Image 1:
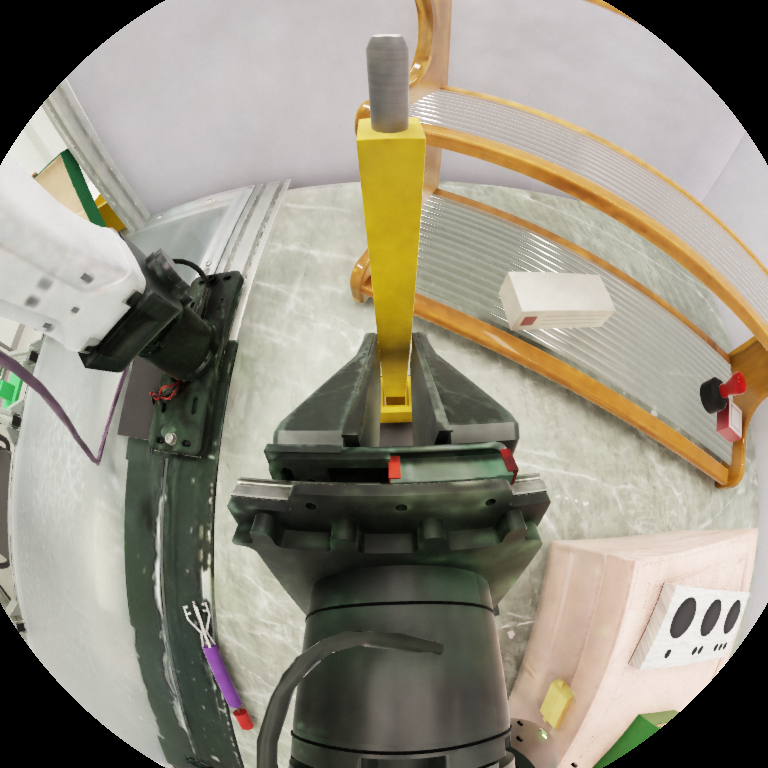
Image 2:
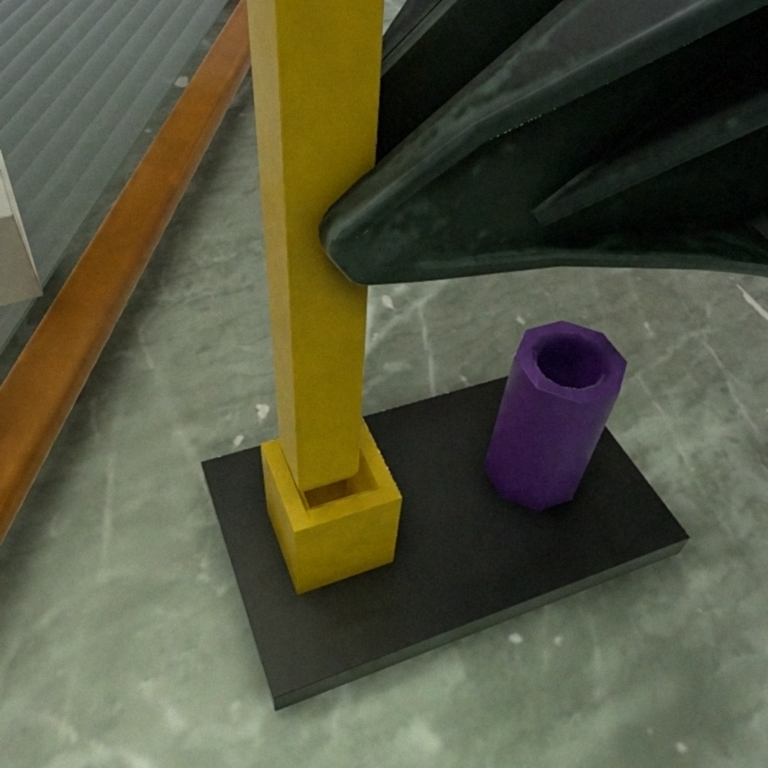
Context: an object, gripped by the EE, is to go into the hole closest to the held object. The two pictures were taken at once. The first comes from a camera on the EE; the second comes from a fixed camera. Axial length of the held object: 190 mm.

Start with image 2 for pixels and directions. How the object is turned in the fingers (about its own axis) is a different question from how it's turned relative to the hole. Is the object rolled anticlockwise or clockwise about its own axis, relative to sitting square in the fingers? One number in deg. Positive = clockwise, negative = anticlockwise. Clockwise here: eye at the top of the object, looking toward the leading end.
-1

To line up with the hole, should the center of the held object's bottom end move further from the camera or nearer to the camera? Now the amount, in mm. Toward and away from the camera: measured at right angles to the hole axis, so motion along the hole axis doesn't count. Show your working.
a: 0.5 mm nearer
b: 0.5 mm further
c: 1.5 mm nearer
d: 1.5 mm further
Image 2: leading end at (318, 464), hole at (329, 469)
Image 1: leading end at (394, 388), hole at (395, 394)
Let g be the gap along the axis, d the offset away from image 2's camera, and s the offset to the right in image 2
s ≈ -2.6 mm
In image 2 it looks 1.2 mm out along the axis: 0.58 g + 0.82 d + 0.01 s = 1.2
In image 1 it looks -0.6 mm across the axis (right is positive): 0.95 d - 0.32 s = -0.6
Solving: g = 4.2 mm, d = -1.5 mm
Answer: d

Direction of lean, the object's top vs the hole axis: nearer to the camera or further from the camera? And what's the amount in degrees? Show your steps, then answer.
If it were straight, the object would be seen about 36° from end-on
It's seen about 36° from end-on
Its top leans 36 - 36 = 0°
Answer: 0°
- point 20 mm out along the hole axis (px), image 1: (395, 384)
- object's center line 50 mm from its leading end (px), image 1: (394, 356)
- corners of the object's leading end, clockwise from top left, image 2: (282, 450), (335, 435), (355, 478), (300, 495)
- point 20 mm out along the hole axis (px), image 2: (330, 415)
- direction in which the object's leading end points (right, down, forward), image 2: [-0.06, 0.67, 0.74]
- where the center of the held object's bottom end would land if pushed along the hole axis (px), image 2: (318, 475)
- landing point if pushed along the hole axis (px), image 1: (394, 390)

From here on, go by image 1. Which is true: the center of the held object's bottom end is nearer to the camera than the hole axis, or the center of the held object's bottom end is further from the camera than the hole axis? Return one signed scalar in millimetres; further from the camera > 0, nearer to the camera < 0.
+3.0

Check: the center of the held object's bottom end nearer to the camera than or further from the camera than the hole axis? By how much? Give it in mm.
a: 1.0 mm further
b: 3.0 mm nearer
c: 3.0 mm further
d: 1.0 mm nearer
c
